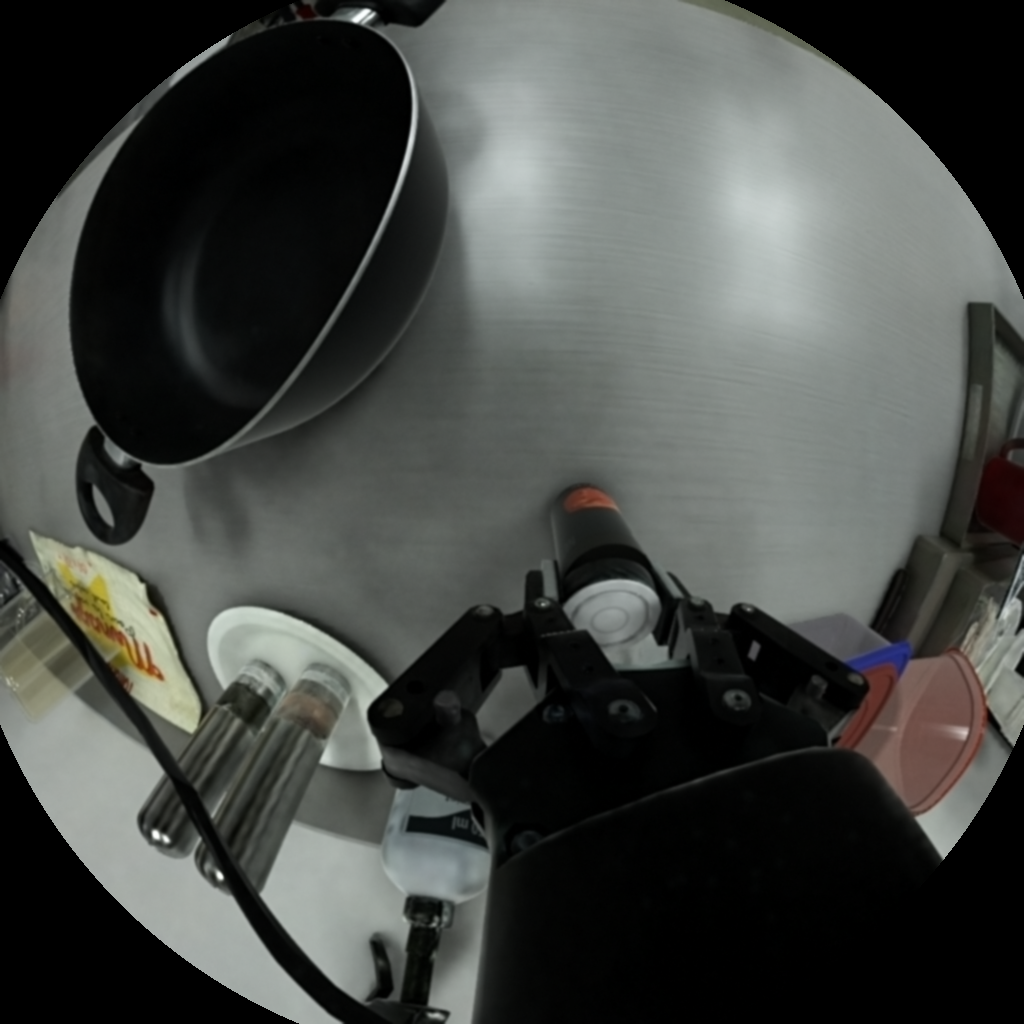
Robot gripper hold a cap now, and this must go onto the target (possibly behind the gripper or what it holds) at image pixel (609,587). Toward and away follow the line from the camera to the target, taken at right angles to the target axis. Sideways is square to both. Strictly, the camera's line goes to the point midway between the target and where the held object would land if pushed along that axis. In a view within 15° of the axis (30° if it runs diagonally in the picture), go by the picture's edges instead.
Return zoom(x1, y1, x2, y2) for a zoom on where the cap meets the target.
zoom(500, 510, 700, 710)
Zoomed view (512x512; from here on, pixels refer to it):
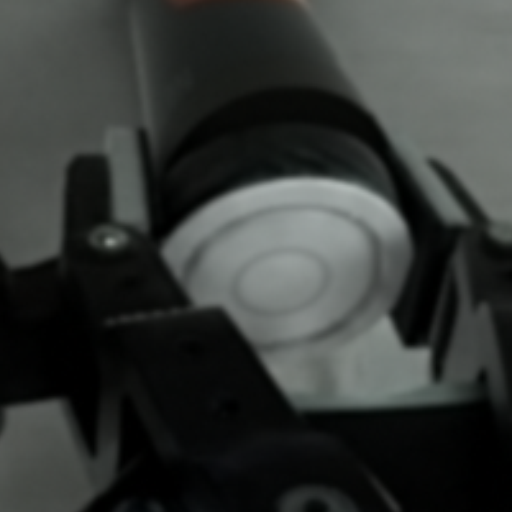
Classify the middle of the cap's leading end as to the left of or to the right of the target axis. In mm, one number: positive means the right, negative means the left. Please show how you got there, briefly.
Leading end at (269,224), target at (280,197)
Gap along the axis ≈ 6.6 mm
Pushed straight on, it lands at (262,201)
Its miss has a component of 18.3 px to the left
Scale that way ≈ 6.14 px/mm
Offset = 18.3 / 6.14 = 3.0 mm
=> -3.0
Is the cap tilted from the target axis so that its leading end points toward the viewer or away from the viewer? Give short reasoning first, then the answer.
Leading end at (269,224)
10 mm back along its center line: (278,269)
If it were straight, that would be at (280,260)
The difference has a component of 8.9 px away from the viewer
At about 5.26 px/mm, that's 8.9 / 5.26 = 1.7 mm
Its back end leans asin(1.7 / 10) = 10° that way, so its leading end points toward the viewer
=> Toward
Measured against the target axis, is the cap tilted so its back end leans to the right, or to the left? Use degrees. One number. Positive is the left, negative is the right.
4
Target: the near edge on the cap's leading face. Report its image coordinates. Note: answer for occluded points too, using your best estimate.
(235,131)
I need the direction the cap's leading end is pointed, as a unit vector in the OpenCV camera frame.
[0.04, -0.51, 0.86]
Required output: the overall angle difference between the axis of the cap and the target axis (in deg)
11°
